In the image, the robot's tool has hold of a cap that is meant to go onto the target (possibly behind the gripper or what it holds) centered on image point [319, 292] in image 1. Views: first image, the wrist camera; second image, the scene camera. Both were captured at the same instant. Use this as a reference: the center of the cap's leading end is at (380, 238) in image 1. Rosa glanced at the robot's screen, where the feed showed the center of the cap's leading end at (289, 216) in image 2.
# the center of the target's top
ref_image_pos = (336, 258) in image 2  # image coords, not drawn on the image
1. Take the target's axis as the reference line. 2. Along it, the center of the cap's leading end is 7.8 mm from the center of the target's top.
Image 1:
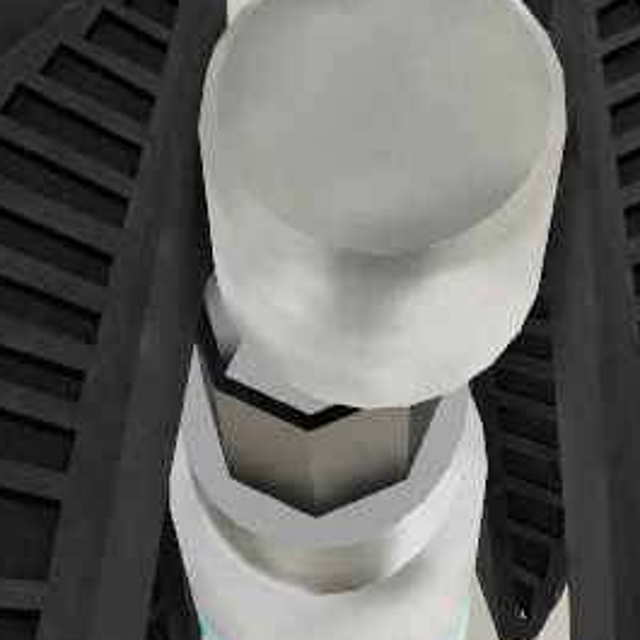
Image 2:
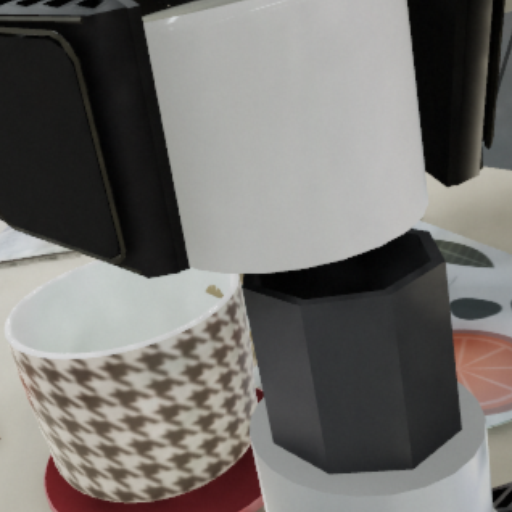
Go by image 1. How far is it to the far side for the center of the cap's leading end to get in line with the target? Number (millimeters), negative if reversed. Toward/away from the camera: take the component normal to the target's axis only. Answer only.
-1
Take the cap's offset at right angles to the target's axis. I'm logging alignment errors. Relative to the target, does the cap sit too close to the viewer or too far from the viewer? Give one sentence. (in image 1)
It sits too far from the viewer.
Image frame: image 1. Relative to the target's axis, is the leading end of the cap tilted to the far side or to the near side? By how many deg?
1.0° to the near side
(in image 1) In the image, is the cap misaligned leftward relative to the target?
No
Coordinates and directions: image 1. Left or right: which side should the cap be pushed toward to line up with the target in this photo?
left
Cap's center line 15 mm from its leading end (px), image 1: (383, 156)
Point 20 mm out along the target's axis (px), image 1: (313, 192)
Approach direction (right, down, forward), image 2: [0.23, 0.92, 0.32]
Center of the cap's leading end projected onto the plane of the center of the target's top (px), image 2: (299, 276)
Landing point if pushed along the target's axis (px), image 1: (380, 275)
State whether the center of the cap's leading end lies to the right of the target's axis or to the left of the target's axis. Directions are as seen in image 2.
Left
